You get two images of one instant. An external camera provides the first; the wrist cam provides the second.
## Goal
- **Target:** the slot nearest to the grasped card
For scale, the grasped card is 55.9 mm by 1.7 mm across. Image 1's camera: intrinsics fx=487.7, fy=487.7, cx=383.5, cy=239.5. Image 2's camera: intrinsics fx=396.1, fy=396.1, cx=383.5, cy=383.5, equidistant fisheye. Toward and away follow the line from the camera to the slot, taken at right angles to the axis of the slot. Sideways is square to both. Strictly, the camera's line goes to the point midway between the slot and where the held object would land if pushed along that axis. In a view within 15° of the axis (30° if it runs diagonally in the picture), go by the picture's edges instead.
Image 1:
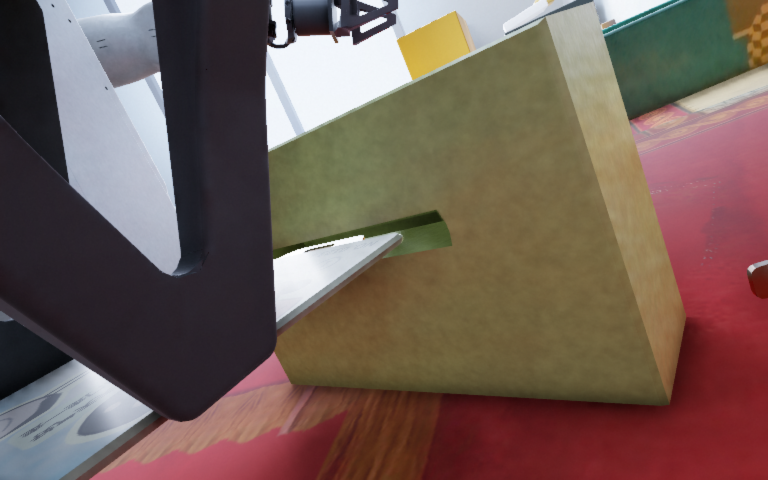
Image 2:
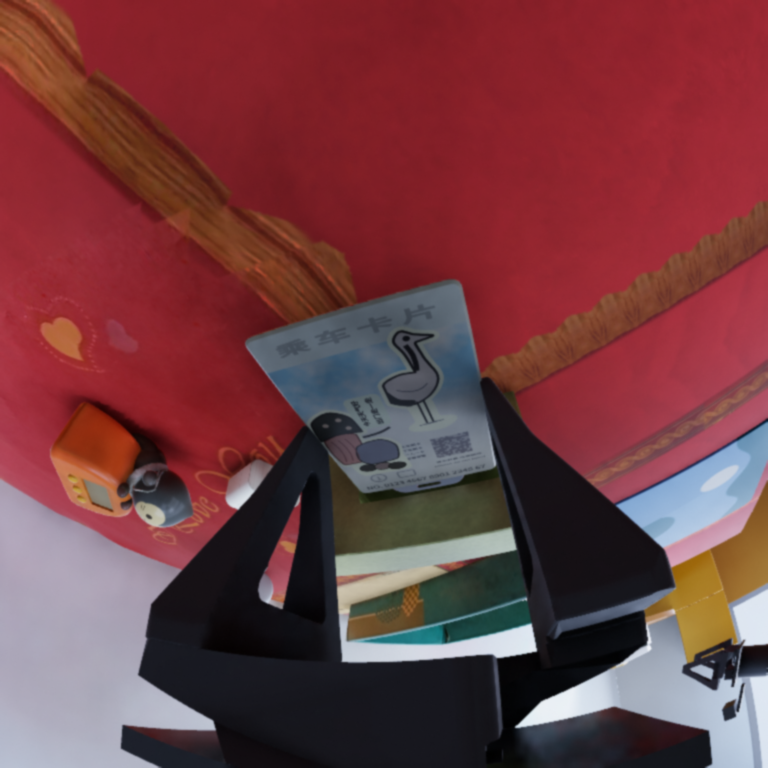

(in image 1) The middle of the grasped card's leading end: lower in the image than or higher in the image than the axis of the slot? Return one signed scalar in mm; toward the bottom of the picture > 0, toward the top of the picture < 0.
-2.4
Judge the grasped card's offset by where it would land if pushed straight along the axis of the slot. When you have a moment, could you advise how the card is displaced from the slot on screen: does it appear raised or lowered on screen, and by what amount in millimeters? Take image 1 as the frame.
Raised, 2.4 mm
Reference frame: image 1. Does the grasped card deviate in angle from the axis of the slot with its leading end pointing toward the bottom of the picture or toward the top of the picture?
Down
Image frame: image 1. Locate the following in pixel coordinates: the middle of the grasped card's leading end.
[328, 243]
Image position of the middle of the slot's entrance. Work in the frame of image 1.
[336, 250]
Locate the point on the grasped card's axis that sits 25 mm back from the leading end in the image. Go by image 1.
[245, 295]
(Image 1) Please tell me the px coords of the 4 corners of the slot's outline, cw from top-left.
[253, 254], [440, 208], [454, 245], [266, 279]
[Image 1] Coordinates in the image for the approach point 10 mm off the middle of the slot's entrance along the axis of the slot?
[307, 271]
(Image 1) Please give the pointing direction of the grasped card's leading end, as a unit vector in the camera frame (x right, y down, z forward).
[0.56, -0.40, 0.73]
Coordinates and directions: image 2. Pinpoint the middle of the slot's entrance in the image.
[428, 483]
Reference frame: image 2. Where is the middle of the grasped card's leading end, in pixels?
[431, 487]
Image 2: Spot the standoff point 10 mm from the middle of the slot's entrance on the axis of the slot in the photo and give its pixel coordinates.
[422, 472]
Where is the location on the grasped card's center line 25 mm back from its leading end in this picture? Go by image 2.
[416, 458]
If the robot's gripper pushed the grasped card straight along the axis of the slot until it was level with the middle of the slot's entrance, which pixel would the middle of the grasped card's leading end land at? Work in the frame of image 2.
[431, 487]
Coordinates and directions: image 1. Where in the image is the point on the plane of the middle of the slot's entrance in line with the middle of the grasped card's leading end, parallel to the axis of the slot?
[329, 243]
